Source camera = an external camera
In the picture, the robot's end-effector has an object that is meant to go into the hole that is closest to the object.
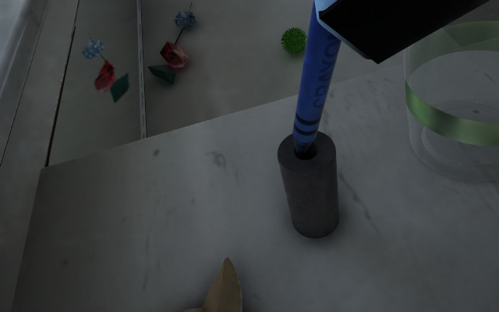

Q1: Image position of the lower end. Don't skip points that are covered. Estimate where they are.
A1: (300, 150)
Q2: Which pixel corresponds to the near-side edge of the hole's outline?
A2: (307, 159)
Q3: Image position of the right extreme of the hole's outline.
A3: (318, 148)
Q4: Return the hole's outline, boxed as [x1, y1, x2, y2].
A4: [293, 141, 318, 160]
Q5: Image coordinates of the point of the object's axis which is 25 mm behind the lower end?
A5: (309, 110)
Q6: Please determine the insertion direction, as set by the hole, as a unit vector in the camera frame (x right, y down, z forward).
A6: [0.20, 0.64, 0.74]
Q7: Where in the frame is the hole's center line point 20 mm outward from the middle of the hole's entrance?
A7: (300, 110)
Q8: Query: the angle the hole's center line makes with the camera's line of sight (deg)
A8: 41
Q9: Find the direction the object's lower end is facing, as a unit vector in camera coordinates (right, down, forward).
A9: [0.01, 0.46, 0.89]
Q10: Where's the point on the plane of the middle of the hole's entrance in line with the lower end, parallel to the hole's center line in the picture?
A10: (301, 156)
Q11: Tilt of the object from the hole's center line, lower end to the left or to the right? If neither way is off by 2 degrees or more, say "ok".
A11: left
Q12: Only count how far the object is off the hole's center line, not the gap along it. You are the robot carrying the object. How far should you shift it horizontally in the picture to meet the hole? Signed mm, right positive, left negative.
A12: +1.8 mm
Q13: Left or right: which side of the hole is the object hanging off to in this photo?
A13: left
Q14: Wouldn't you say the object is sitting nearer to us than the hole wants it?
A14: Yes
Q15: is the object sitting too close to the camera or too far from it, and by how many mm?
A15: too close to the camera, 2.6 mm
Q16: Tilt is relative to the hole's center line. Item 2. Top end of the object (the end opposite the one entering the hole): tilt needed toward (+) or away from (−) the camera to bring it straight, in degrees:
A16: -14°
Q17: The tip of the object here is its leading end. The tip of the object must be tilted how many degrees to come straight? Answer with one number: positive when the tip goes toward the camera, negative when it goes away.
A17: +14°
